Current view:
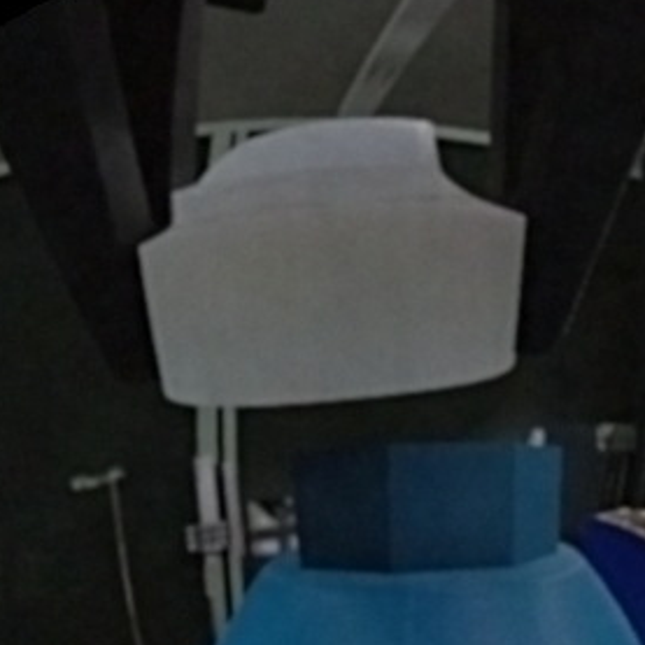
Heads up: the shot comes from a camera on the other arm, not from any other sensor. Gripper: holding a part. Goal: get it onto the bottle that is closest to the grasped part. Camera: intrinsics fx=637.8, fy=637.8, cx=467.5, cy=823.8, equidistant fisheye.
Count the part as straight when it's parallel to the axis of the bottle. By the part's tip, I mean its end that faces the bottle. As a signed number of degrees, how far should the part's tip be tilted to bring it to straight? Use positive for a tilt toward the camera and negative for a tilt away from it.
+20°
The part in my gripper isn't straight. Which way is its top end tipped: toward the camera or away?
Toward the camera.
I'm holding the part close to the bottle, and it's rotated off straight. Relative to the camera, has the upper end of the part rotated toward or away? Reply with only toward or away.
toward
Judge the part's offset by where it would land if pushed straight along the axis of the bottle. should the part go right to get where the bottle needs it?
yes
